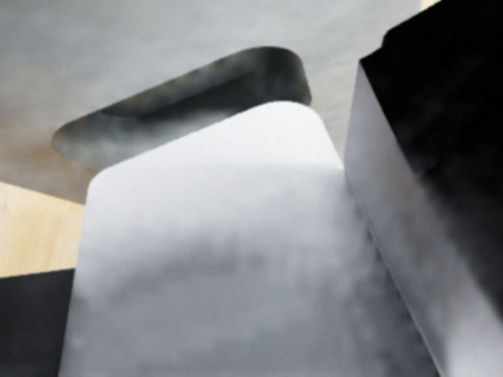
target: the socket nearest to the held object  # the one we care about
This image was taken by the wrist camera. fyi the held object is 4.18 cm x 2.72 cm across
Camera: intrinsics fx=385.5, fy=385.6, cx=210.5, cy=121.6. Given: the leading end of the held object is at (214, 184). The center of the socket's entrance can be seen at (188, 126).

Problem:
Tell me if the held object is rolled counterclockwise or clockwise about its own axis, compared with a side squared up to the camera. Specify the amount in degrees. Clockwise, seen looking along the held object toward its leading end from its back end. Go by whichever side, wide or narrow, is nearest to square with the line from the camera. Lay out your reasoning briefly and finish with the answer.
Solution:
Across its leading end, its midline runs from (114, 221) to (329, 141)
Square to the camera, that would run from (97, 201) to (331, 167)
So it's rolled about 20° counterclockwise
So: counterclockwise, 20°
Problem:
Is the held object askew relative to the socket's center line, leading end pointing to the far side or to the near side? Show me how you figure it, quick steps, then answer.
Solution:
If it were straight, the held object would be seen about 72° from end-on
It's seen about 52° from end-on
Its back end leans 72 - 52 = 20° to the near side, so its leading end points to the far side
So: far side
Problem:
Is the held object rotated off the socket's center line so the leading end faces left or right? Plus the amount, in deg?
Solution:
right, 5°
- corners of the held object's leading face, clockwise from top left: (67, 183), (308, 83), (345, 185), (152, 251)
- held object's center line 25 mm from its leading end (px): (236, 337)
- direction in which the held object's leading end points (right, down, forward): [-0.10, -0.68, 0.73]
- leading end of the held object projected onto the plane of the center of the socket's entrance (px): (200, 123)
